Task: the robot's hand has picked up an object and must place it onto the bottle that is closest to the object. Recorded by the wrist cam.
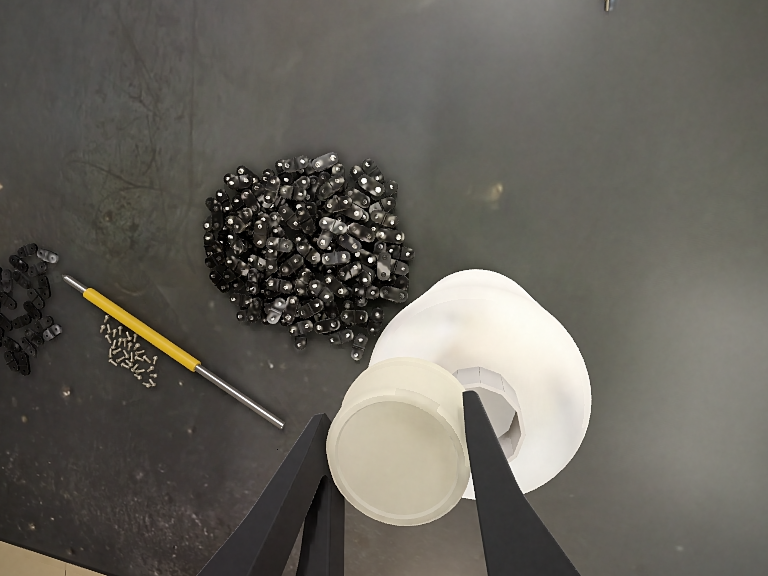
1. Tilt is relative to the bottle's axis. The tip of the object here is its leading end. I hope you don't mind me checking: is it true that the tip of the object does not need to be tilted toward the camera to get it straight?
Yes

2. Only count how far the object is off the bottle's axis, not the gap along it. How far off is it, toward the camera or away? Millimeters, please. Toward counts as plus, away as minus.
+7 mm

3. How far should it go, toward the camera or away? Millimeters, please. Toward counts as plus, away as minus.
-7 mm
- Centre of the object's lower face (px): (408, 419)
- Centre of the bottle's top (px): (476, 428)
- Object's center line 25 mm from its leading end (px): (395, 460)
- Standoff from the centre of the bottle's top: 21 mm
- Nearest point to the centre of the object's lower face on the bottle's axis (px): (477, 456)
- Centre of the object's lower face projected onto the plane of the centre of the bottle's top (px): (417, 396)
